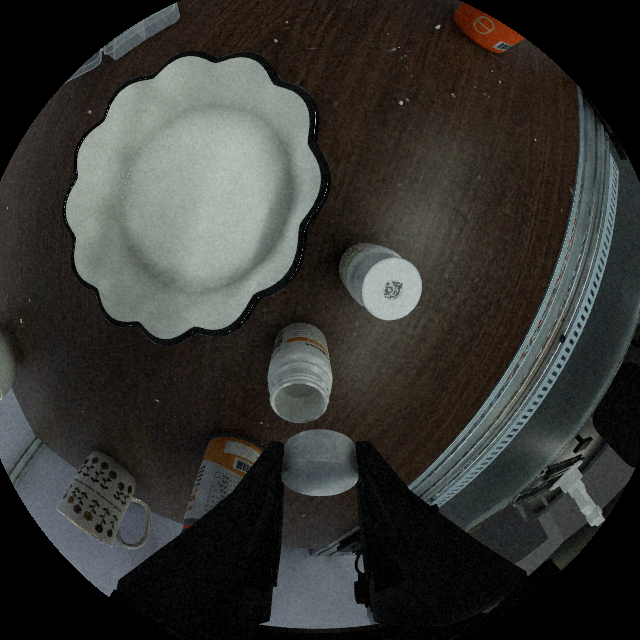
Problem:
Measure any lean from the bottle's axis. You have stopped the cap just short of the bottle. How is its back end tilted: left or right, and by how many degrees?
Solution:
Left, 3°

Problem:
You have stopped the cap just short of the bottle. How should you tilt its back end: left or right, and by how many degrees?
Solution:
Right, 3°

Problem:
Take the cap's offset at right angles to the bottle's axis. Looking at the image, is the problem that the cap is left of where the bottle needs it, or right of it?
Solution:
It's right of it.

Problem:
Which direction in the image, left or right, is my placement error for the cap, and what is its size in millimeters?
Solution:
Right, 8.0 mm

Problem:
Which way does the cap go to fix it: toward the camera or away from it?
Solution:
Toward the camera, 12.8 mm.

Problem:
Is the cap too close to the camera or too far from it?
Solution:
Too far
